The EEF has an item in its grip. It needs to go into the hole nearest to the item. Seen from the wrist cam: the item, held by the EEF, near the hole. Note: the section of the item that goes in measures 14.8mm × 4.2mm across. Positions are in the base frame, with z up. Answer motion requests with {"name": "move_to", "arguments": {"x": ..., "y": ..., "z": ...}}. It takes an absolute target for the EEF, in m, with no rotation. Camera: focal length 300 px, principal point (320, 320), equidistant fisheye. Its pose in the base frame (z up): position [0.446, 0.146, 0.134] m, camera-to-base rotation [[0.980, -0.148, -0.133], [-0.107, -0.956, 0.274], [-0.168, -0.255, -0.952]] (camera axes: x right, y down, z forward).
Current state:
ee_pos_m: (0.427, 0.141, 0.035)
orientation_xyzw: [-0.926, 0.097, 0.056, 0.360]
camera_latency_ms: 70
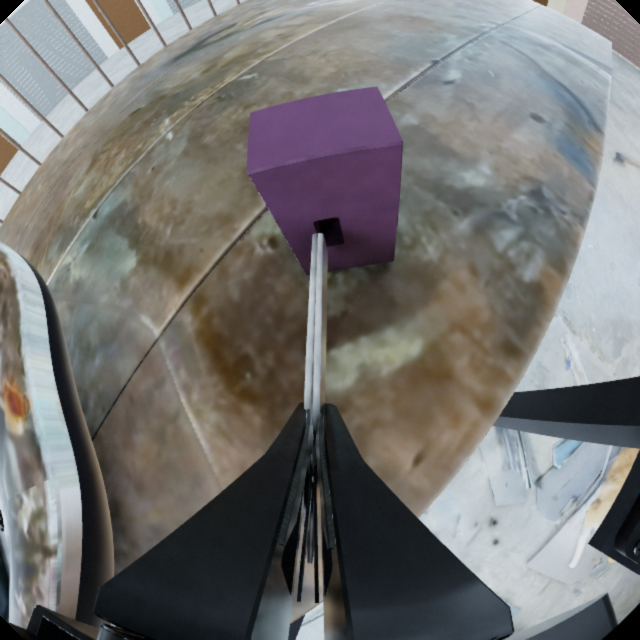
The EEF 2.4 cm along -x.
{"name": "move_to", "arguments": {"x": 0.403, "y": 0.141, "z": 0.035}}

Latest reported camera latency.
70 ms
